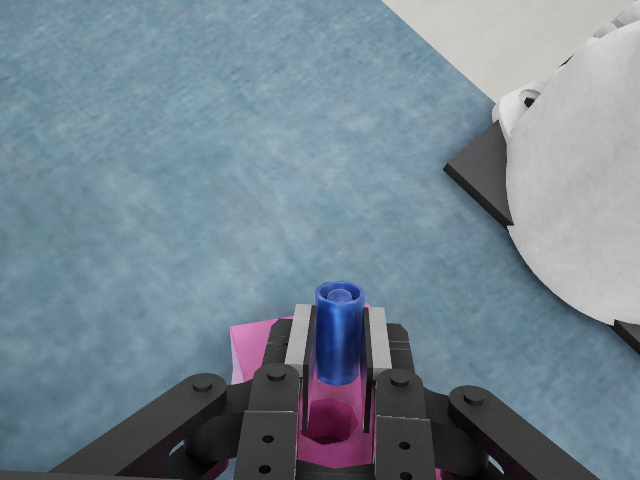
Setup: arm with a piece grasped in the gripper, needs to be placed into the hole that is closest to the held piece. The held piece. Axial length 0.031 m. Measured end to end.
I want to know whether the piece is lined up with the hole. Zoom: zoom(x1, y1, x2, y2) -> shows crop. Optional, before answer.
zoom(200, 240, 440, 480)
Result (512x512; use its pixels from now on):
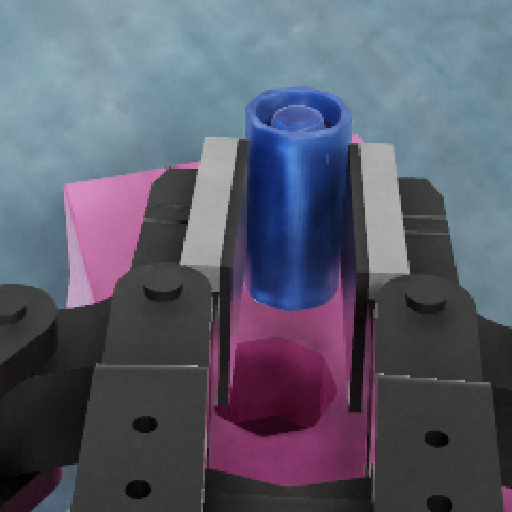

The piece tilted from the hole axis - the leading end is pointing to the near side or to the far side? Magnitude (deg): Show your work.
If it were straight, the piece would be seen about 47° from end-on
It's seen about 55° from end-on
Its back end leans 55 - 47 = 8° to the far side, so its leading end points to the near side
Answer: near side, 8°

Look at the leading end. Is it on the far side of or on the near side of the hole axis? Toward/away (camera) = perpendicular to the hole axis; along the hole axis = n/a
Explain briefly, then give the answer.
Leading end at (291, 282), hole at (271, 384)
Gap along the axis ≈ 11.8 mm
Pushed straight in, it lands at (289, 336)
Its miss has a component of 48.7 px to the far side
Scale that way ≈ 4.64 px/mm
Offset = 48.7 / 4.64 = 10.5 mm
Answer: far side

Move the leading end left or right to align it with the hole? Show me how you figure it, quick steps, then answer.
Leading end at (291, 282), hole at (271, 384)
Gap along the axis ≈ 11.8 mm
Pushed straight in, it lands at (289, 336)
Its miss has a component of 17.2 px right
Scale that way ≈ 6.22 px/mm
Offset = 17.2 / 6.22 = 2.8 mm
Answer: left
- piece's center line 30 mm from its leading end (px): (298, 116)
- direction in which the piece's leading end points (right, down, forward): [-0.03, 0.92, 0.40]
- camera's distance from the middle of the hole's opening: 22.3 cm
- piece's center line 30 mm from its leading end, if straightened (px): (296, 131)
